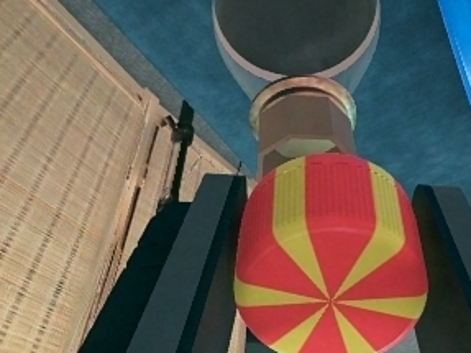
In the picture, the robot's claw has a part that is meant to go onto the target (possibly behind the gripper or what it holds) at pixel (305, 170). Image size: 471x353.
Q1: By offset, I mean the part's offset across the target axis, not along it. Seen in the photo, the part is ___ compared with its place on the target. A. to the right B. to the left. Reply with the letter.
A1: A
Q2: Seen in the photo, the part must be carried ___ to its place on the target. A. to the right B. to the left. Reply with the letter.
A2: B
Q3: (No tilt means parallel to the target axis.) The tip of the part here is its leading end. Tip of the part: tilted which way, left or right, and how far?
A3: 2.4° to the right
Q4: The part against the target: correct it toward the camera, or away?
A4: away
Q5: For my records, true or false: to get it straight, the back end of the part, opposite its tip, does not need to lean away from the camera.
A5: False
